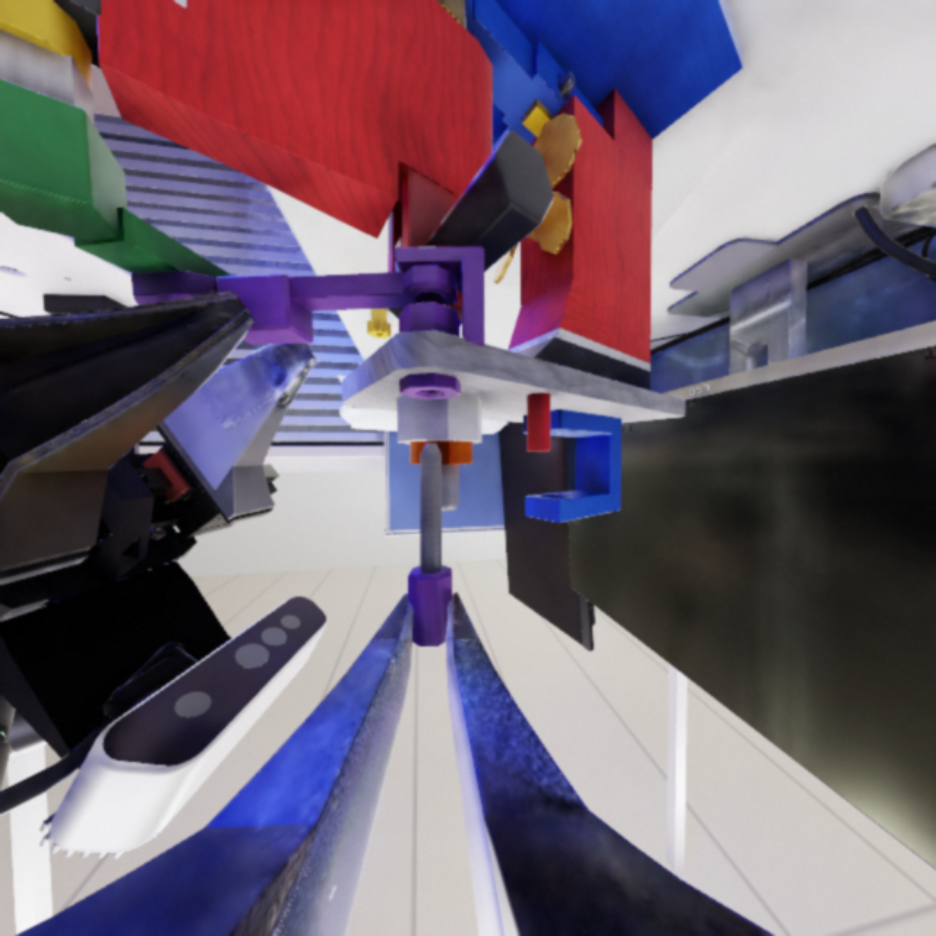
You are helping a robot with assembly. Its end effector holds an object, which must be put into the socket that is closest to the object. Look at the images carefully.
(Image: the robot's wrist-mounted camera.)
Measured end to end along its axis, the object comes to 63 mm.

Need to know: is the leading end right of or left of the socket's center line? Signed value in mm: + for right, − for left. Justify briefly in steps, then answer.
Leading end at [430, 443], socket at [430, 393]
Gap along the axis ≈ 15.9 mm
Pushed straight in, it lands at [430, 395]
Its miss has a component of 0.4 px left
Scale that way ≈ 3.12 px/mm
Offset = 0.4 / 3.12 = 0.1 mm
=> -0.1
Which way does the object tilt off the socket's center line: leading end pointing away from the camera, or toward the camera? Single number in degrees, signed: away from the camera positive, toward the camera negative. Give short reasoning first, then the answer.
If it were straight, the object would be seen about 87° from end-on
It's seen about 86° from end-on
Its back end leans 87 - 86 = 1° toward the camera, so its leading end points away from the camera
=> 1
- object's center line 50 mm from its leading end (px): [430, 596]
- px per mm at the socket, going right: 3.2
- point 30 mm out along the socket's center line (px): [431, 487]
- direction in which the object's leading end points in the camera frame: [0.00, -1.00, 0.00]
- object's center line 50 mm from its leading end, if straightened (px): [432, 594]
